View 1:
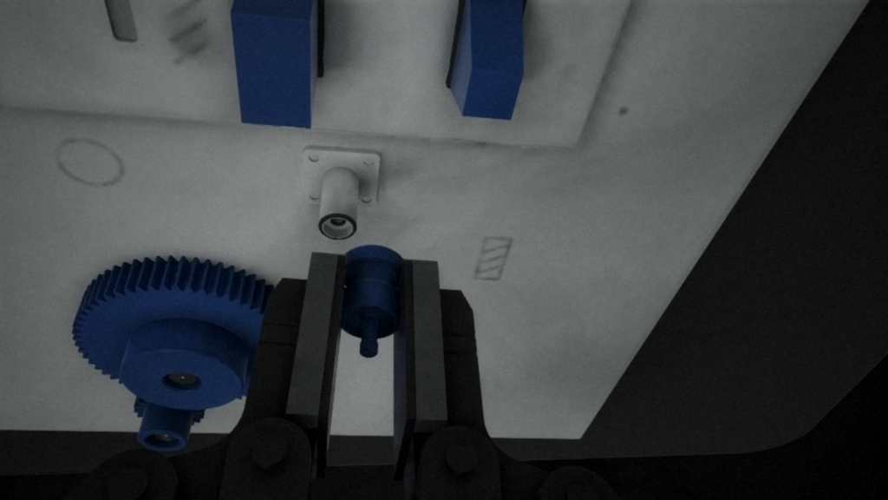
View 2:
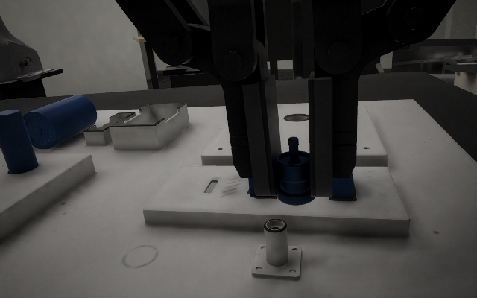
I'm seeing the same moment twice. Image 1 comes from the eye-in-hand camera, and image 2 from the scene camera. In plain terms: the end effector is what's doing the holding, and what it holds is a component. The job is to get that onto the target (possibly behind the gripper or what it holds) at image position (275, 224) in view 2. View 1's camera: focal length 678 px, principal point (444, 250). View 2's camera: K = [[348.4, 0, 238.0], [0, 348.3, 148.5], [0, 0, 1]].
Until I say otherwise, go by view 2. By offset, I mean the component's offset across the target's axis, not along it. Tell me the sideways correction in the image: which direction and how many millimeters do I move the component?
Left, 8.1 mm

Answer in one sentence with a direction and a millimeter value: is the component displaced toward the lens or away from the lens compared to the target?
It is displaced 0.8 mm away from the lens.
